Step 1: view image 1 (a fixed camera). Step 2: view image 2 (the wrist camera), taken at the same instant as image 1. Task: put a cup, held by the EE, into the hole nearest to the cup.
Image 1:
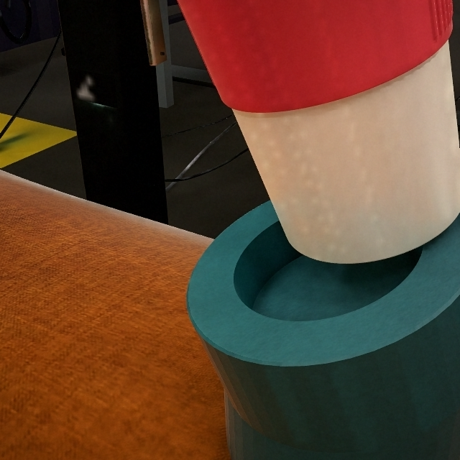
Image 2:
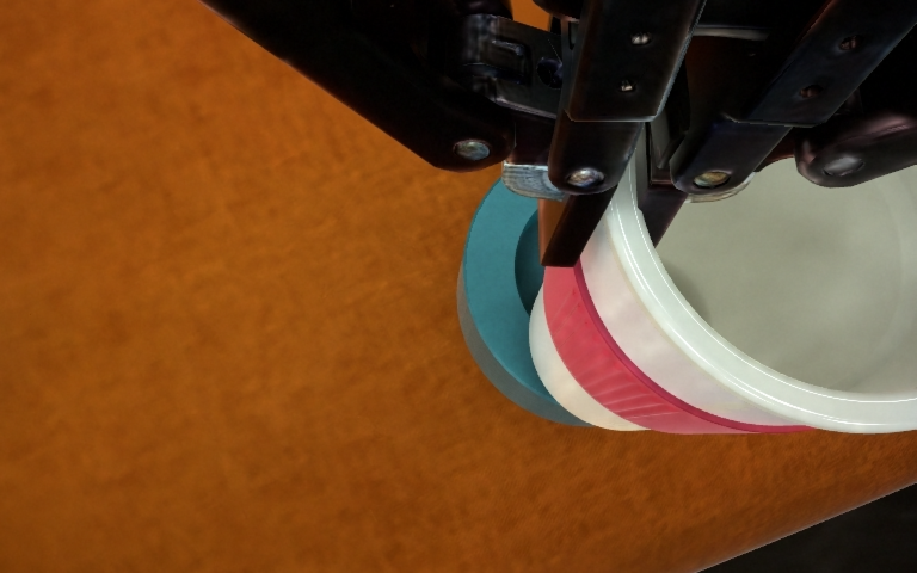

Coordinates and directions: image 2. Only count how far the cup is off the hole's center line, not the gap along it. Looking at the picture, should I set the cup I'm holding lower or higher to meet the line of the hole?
higher
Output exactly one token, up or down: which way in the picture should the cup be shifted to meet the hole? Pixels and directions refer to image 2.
up
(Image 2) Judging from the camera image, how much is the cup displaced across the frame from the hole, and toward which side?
3 mm toward the right
